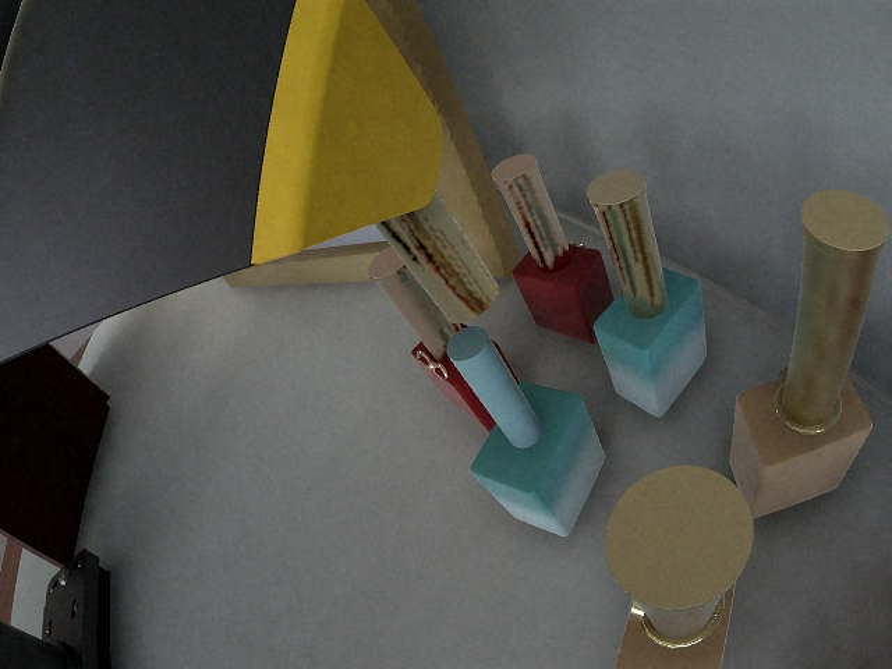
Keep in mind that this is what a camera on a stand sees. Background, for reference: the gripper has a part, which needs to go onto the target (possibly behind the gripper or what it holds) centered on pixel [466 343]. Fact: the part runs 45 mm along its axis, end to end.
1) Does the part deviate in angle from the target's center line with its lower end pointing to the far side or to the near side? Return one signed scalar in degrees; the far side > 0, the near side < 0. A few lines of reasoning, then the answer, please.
If it were straight, the part would be seen about 53° from end-on
It's seen about 64° from end-on
Its top leans 64 - 53 = 11° to the far side, so its lower end points to the near side
So: -11

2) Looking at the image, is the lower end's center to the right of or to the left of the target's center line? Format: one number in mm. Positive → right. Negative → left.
5.5

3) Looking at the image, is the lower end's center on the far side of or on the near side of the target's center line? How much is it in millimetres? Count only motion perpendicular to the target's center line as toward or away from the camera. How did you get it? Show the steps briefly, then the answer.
Lower end at (472, 302), target at (466, 343)
Gap along the axis ≈ 5.1 mm
Pushed straight on, it lands at (482, 318)
Its miss has a component of 12.3 px to the far side
Scale that way ≈ 3.11 px/mm
Offset = 12.3 / 3.11 = 4.0 mm
So: Far side, 4.0 mm
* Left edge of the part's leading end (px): (447, 320)
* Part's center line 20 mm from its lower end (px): (417, 224)
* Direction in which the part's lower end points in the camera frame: [0.54, 0.71, 0.46]
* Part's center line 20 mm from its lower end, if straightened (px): (427, 227)
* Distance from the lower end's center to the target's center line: 6.8 mm
